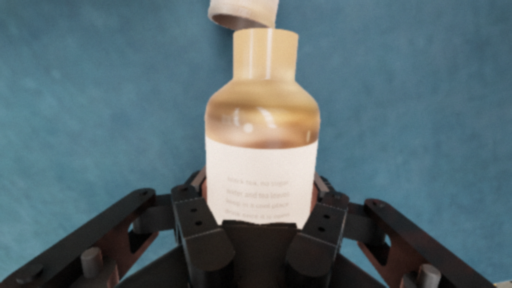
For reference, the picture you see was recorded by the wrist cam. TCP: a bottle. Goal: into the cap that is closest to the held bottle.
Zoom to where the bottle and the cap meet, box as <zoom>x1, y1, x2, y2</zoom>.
<zoom>170, 0, 450, 280</zoom>
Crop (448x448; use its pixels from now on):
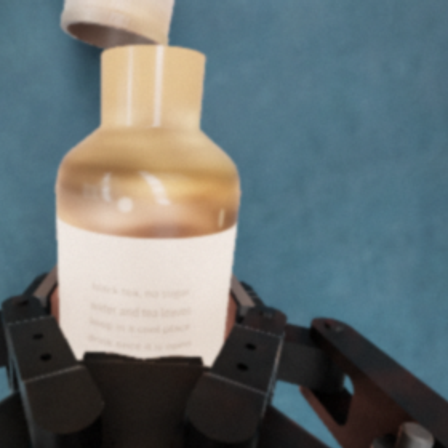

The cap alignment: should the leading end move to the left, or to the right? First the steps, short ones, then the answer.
Leading end at [153, 57], cap at [114, 40]
Gap along the axis ≈ 7.4 mm
Pushed straight in, it lands at [157, 32]
Its miss has a component of 41.3 px to the right
Scale that way ≈ 2.82 px/mm
Offset = 41.3 / 2.82 = 14.6 mm
Answer: Left

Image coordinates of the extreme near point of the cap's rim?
[113, 27]

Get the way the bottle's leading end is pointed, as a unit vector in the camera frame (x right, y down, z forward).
[0.04, -0.95, -0.30]

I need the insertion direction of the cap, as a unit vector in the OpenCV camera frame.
[0.20, -0.94, -0.29]

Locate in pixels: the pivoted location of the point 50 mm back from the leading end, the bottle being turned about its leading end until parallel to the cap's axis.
[125, 202]
